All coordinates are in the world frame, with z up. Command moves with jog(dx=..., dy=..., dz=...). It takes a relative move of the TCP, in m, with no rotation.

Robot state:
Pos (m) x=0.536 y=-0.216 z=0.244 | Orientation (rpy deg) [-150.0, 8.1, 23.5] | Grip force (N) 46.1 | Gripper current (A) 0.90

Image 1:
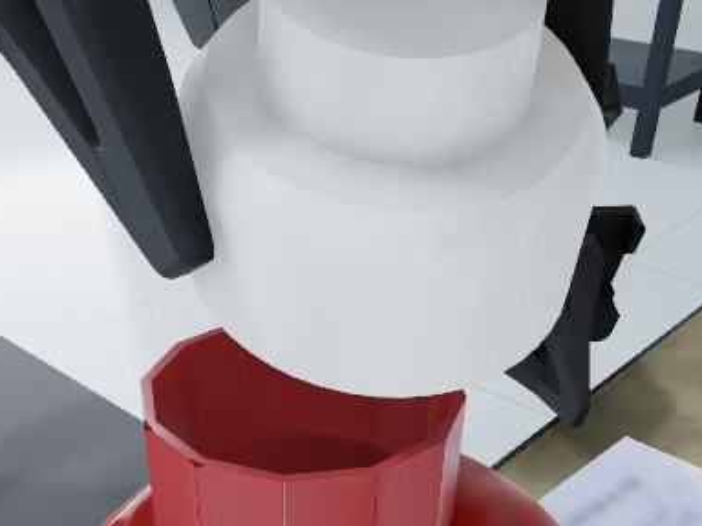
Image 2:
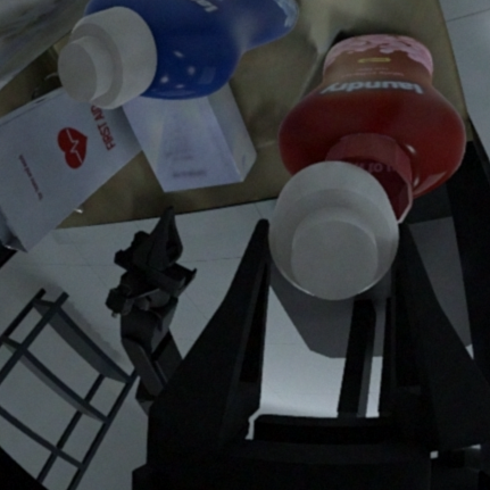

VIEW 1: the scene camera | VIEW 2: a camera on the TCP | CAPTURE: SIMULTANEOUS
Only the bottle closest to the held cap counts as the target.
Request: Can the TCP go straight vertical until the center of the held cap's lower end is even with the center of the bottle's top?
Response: jog(dx=0.000, dy=0.000, dz=-0.016)

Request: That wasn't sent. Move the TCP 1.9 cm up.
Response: jog(dx=0.000, dy=0.000, dz=0.019)
